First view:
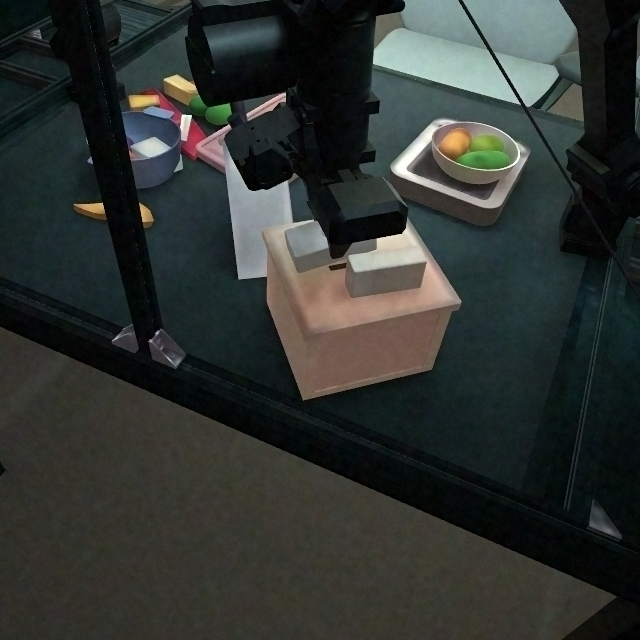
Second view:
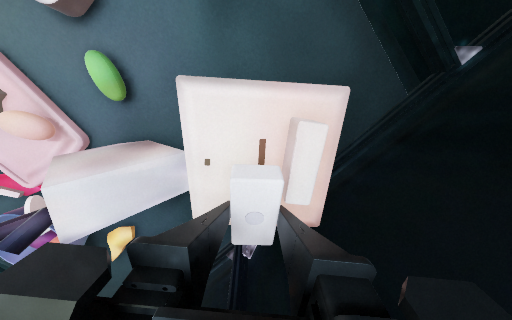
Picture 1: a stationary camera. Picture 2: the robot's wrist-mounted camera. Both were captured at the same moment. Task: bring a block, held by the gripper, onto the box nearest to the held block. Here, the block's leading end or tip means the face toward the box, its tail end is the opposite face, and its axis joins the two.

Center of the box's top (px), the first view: [357, 262]
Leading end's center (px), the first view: [331, 248]
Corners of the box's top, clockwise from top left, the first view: [260, 226], [400, 204], [464, 302], [304, 336]
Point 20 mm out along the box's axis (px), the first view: [360, 247]
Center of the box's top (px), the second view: [260, 164]
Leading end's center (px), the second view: [254, 199]
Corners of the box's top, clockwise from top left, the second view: [174, 74], [352, 84], [319, 227], [191, 225]
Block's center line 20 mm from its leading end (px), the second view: [254, 216]
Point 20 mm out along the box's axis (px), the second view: [261, 173]
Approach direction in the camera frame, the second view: [-0.03, -0.34, 0.94]
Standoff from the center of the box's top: 20.3 mm
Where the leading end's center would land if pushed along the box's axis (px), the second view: [253, 188]
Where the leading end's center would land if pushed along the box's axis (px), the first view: [329, 264]

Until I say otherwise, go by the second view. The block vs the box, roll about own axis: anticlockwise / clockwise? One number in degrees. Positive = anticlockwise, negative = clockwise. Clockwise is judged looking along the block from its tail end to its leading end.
0

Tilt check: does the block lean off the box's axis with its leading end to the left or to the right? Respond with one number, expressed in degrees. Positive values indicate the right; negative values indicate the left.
1

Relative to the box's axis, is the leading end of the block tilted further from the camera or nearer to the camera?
Nearer

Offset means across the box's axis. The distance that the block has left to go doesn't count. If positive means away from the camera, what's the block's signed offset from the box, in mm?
+26.2 mm

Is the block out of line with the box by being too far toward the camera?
No
